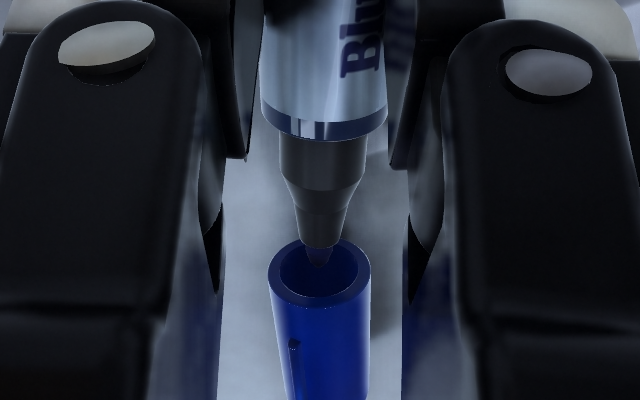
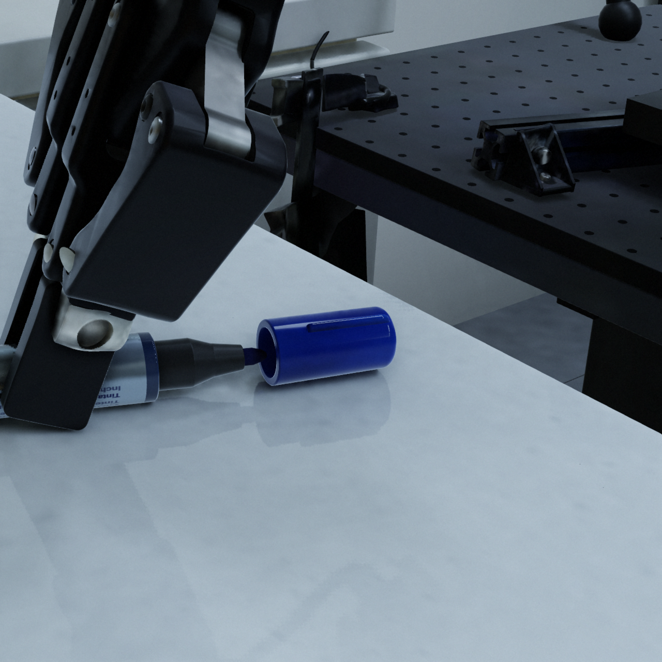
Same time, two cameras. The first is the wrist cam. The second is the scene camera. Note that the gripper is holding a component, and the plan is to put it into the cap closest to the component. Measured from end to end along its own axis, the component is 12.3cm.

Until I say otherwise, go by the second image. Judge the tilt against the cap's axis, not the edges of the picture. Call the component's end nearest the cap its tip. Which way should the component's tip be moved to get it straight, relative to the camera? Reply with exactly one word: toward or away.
away
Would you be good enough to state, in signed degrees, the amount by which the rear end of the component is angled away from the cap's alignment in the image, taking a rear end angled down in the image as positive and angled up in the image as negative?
-2°
